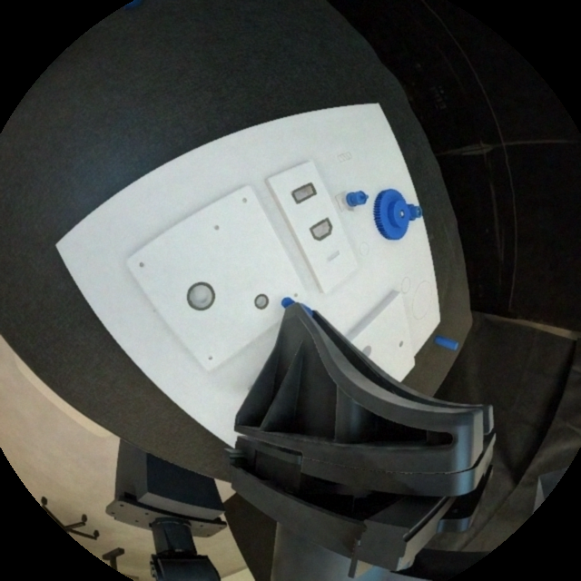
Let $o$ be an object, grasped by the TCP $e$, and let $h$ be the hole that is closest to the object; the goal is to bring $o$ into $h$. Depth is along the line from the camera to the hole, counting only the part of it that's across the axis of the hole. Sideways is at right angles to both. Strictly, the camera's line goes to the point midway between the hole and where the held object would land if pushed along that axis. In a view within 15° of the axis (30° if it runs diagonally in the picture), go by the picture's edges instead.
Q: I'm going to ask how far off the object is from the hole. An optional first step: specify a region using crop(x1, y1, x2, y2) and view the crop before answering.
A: crop(210, 250, 310, 350)
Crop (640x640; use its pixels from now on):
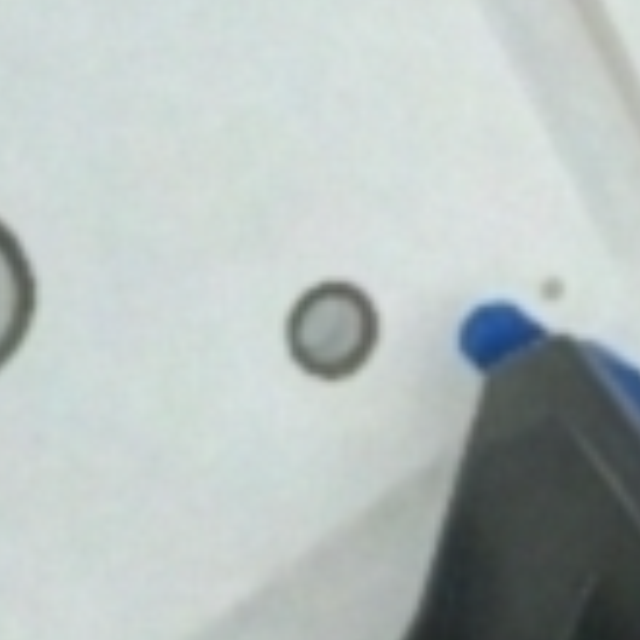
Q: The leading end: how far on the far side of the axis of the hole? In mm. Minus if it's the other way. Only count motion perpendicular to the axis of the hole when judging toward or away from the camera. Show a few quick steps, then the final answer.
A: Leading end at [491, 333], hole at [332, 330]
Gap along the axis ≈ 26.5 mm
Pushed straight in, it lands at [400, 288]
Its miss has a component of 37.8 px away from the camera
Scale that way ≈ 7.08 px/mm
Offset = 37.8 / 7.08 = 5.3 mm
Answer: +5.3
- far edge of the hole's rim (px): [360, 346]
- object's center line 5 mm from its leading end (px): [509, 348]
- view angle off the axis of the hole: 24°
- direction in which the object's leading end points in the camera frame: [-0.40, -0.28, 0.88]
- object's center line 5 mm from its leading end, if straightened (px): [512, 343]
